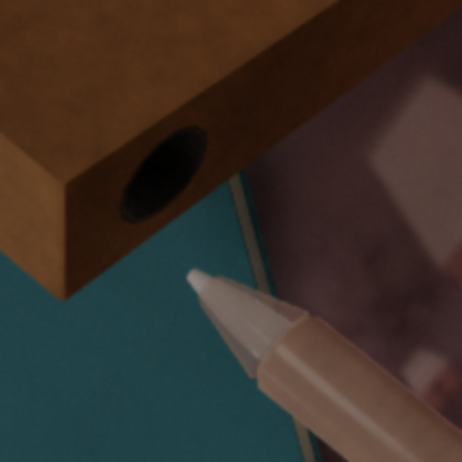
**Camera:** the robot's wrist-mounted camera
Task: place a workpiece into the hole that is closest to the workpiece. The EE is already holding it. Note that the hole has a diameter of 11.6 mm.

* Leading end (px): (191, 273)
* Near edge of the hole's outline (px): (147, 159)
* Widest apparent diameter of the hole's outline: 107 px
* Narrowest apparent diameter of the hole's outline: 44 px
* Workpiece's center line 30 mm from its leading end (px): (397, 439)
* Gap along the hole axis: 6.7 mm
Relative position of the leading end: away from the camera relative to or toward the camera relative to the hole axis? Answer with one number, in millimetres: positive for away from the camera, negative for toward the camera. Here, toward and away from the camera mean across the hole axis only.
+7.1
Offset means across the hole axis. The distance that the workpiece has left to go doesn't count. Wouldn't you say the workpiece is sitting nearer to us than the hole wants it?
No
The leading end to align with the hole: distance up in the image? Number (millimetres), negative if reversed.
+6.4
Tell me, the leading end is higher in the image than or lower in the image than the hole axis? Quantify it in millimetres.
Lower, 6.4 mm
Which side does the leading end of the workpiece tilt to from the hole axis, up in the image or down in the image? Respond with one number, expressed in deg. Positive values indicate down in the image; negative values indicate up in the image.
+1
